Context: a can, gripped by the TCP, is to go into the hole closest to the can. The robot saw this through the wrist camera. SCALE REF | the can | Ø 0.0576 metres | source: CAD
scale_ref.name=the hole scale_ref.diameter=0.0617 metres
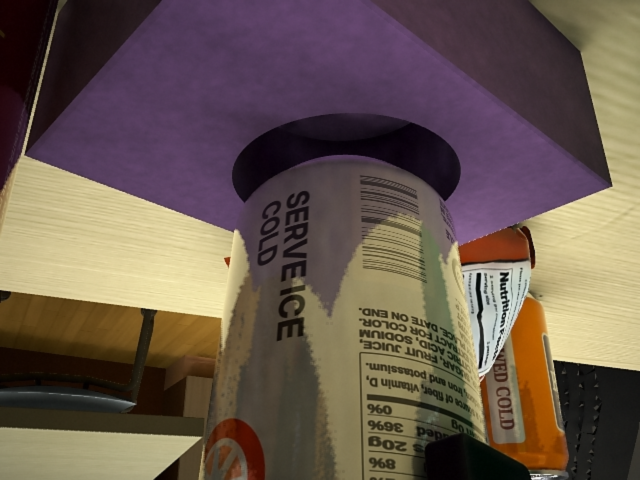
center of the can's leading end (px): (344, 217)
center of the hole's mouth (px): (345, 182)
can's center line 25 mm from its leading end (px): (344, 291)
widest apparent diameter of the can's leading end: 174 px
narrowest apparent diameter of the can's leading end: 118 px
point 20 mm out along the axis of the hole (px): (347, 249)
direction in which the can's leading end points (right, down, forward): [0.02, -0.76, 0.65]
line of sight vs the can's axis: 47°
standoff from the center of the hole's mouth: 8.7 mm
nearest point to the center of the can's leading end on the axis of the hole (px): (346, 210)
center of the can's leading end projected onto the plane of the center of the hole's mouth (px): (343, 189)

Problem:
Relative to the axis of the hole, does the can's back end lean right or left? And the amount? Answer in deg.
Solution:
left, 1°

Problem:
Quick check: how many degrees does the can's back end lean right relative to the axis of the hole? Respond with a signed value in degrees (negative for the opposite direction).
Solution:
-1

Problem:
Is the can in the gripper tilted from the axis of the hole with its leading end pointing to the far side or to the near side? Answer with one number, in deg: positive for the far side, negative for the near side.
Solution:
15

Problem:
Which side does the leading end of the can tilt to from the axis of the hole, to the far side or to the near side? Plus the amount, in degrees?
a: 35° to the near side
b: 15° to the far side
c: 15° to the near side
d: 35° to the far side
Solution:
b

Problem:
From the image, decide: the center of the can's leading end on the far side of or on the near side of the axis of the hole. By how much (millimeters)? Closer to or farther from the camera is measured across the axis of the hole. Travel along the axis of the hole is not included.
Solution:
far side, 3.6 mm

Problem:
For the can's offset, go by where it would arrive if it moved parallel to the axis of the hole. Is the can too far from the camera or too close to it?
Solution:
Too far from the camera, by 3.6 mm.
